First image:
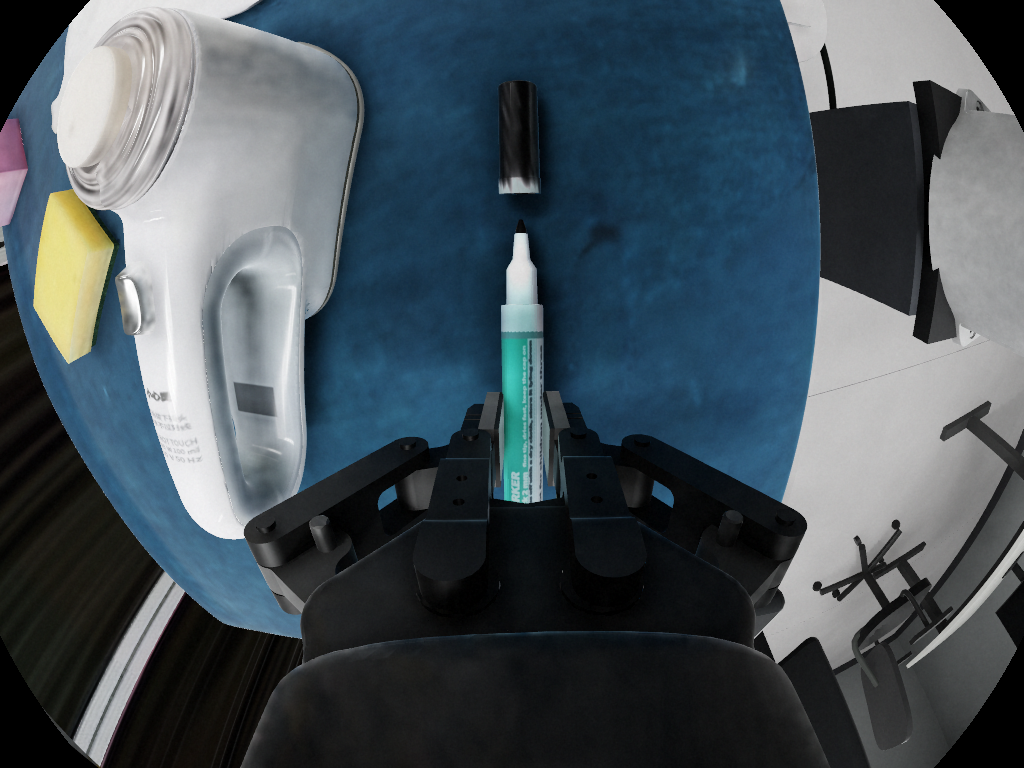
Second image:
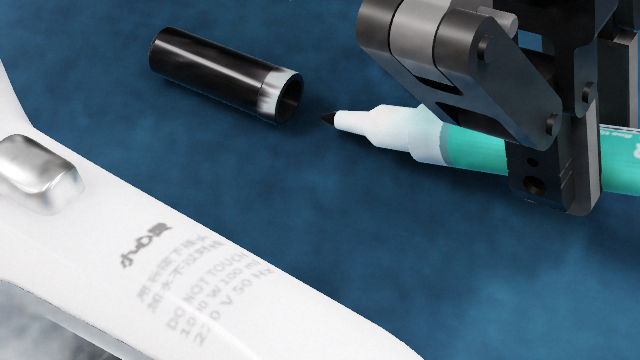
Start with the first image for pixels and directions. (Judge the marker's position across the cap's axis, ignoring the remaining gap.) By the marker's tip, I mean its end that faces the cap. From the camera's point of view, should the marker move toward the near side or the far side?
Toward the near side.

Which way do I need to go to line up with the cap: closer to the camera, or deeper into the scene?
Closer to the camera.

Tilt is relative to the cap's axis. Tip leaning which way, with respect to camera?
Away from the camera.
